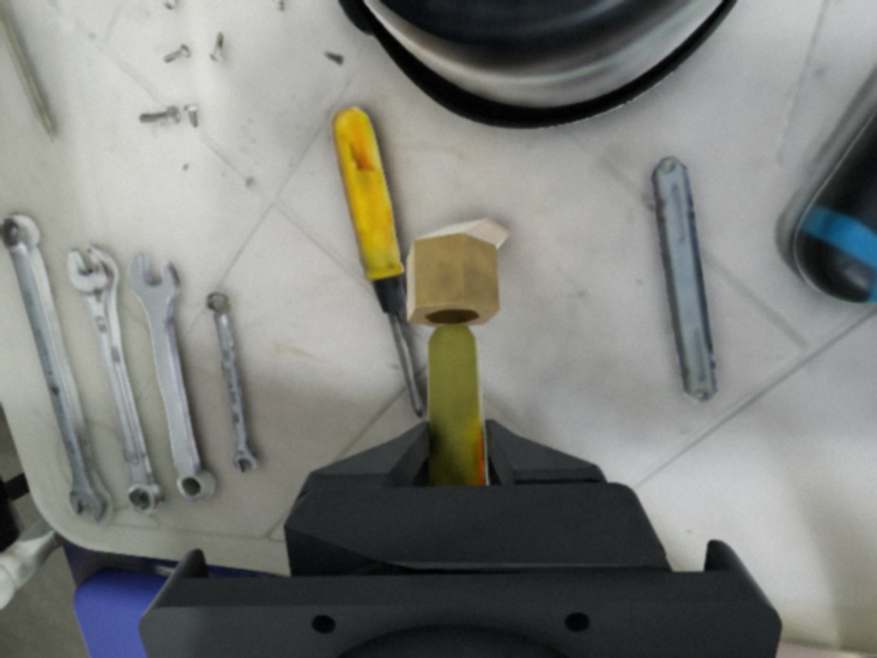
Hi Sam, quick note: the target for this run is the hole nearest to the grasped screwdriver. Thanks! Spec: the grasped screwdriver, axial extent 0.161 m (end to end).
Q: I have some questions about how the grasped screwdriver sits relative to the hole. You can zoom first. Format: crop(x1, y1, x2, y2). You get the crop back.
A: crop(330, 260, 560, 490)
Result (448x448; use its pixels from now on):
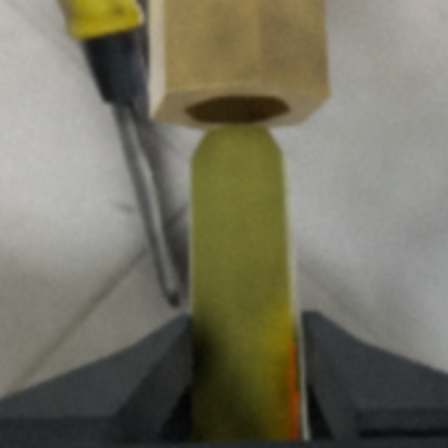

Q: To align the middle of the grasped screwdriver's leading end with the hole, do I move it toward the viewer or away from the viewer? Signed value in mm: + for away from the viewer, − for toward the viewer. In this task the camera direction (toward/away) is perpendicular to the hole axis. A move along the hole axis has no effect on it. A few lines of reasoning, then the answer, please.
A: Leading end at (237, 131), hole at (237, 110)
Gap along the axis ≈ 5.1 mm
Pushed straight in, it lands at (237, 106)
Its miss has a component of 3.6 px toward the viewer
Scale that way ≈ 1.42 px/mm
Offset = 3.6 / 1.42 = 2.5 mm
=> 2.5

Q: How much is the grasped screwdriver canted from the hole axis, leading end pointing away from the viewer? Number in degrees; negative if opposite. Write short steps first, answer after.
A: If it were straight, the grasped screwdriver would be seen about 75° from end-on
It's seen about 70° from end-on
Its back end leans 75 - 70 = 5° toward the viewer, so its leading end points away from the viewer
=> 5
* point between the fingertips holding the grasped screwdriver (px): (249, 343)
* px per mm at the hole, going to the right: 5.0
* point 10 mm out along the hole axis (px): (238, 159)
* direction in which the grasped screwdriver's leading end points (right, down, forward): [-0.02, -0.94, 0.33]
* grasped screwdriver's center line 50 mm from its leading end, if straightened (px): (246, 396)
